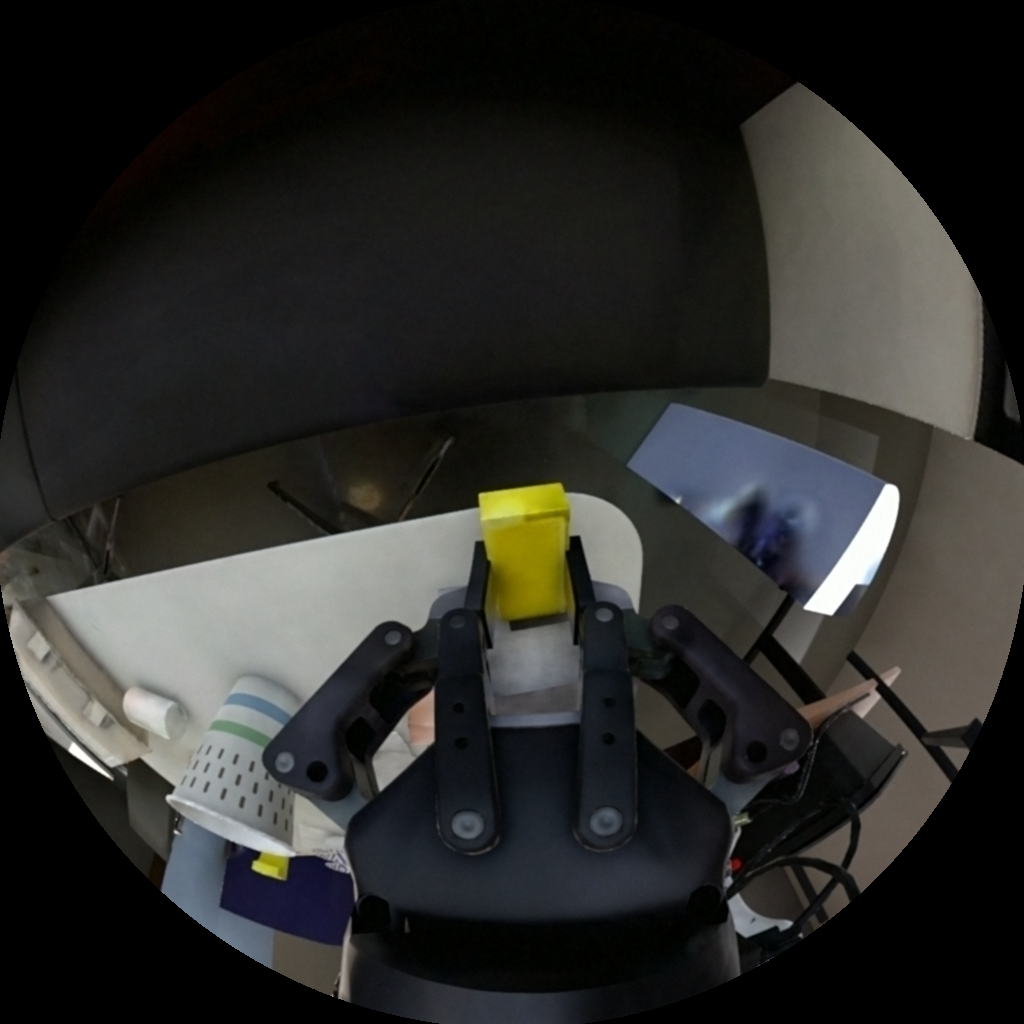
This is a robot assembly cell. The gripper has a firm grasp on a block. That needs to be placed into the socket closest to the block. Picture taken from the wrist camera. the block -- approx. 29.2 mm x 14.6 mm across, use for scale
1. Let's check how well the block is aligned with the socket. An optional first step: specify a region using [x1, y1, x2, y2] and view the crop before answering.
[390, 410, 670, 690]
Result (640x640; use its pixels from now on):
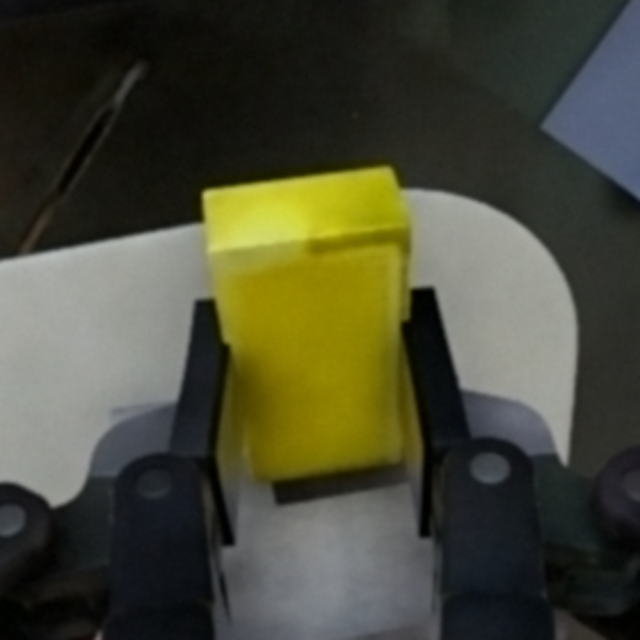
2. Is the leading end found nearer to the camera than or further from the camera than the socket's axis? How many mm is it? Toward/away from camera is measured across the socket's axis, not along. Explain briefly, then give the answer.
Leading end at (322, 444), socket at (350, 462)
Gap along the axis ≈ 3.9 mm
Pushed straight in, it lands at (323, 458)
Its miss has a component of 4.7 px further from the camera
Scale that way ≈ 3.25 px/mm
Offset = 4.7 / 3.25 = 1.4 mm
Final answer: Further, 1.4 mm
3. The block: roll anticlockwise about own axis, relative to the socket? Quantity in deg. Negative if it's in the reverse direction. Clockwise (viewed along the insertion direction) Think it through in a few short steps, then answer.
Across its leading end, its midline runs from (248, 454) to (394, 433)
Matched to the socket, that would run from (249, 458) to (393, 429)
So it's rolled about 4° clockwise
Final answer: -4
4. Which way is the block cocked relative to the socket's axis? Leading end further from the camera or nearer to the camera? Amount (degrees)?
Further, 15 deg
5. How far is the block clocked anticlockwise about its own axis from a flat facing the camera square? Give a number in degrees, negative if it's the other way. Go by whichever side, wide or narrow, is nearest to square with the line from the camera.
5
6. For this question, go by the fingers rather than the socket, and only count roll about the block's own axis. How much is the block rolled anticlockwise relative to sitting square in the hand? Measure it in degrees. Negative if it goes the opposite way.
6
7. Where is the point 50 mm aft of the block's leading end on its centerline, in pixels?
(308, 258)
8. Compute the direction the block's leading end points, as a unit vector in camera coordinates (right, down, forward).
[0.08, 0.76, 0.64]
